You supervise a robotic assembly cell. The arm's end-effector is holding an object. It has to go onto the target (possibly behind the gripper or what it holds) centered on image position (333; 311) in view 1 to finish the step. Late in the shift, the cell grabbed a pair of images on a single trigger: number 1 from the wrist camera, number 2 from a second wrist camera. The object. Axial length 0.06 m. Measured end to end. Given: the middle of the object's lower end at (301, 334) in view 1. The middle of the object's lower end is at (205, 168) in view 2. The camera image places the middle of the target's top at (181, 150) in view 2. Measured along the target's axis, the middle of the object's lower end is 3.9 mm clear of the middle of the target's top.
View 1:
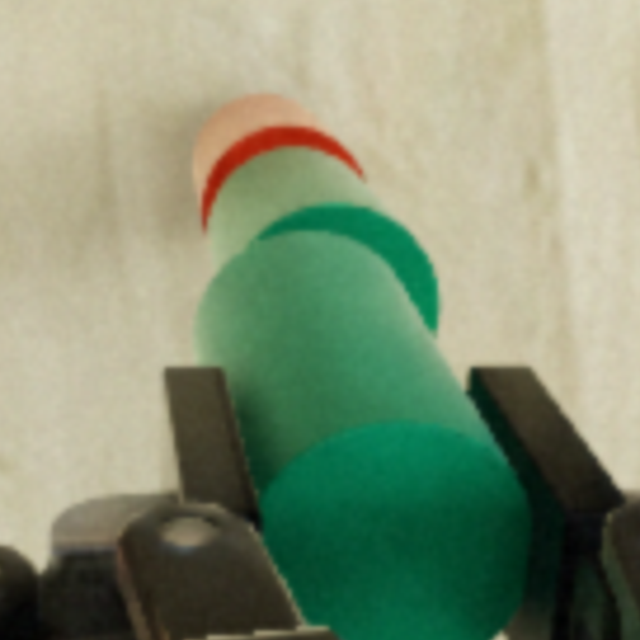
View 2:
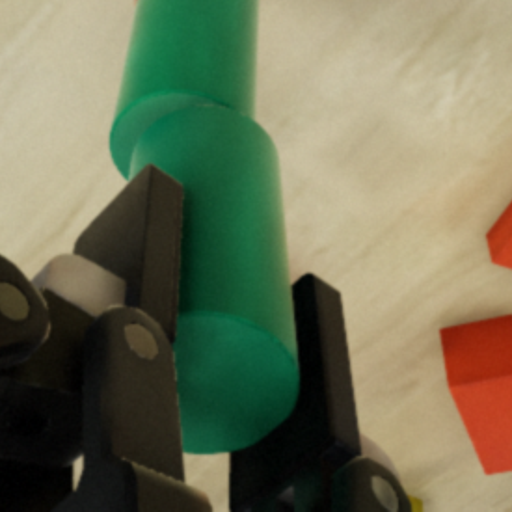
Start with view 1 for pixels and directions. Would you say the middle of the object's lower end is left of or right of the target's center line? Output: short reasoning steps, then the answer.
Leading end at (301, 334), target at (333, 311)
Gap along the axis ≈ 3.9 mm
Pushed straight on, it lands at (298, 327)
Its miss has a component of 33.9 px left
Scale that way ≈ 7.36 px/mm
Offset = 33.9 / 7.36 = 4.6 mm
Answer: Left
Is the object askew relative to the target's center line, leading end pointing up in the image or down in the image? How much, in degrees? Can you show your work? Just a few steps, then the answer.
Leading end at (301, 334)
50 mm back along its center line: (370, 514)
If it were straight, that would be at (348, 455)
The difference has a component of 60.3 px down in the image
At about 9.29 px/mm, that's 60.3 / 9.29 = 6.5 mm
Its tail end leans asin(6.5 / 50) = 7° that way, so its leading end points up in the image
Answer: 7° up
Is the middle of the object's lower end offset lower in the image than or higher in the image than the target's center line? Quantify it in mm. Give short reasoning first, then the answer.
Leading end at (301, 334), target at (333, 311)
Gap along the axis ≈ 3.9 mm
Pushed straight on, it lands at (298, 327)
Its miss has a component of 16.1 px down in the image
Scale that way ≈ 7.16 px/mm
Offset = 16.1 / 7.16 = 2.2 mm
Answer: 2.2 mm lower
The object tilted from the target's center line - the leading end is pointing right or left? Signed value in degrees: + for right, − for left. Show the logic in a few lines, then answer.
Leading end at (301, 334)
50 mm back along its center line: (370, 514)
If it were straight, that would be at (348, 455)
The difference has a component of 24.2 px right
At about 9.79 px/mm, that's 24.2 / 9.79 = 2.5 mm
Its tail end leans asin(2.5 / 50) = 3° that way, so its leading end points left
Answer: -3
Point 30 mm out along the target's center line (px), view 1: (363, 370)
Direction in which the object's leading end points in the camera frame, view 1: [-0.06, -0.35, 0.93]
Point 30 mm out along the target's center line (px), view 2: (169, 258)
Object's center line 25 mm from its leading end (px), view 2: (203, 245)
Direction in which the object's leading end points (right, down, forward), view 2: [0.05, -0.53, 0.85]
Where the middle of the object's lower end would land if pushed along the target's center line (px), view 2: (206, 155)
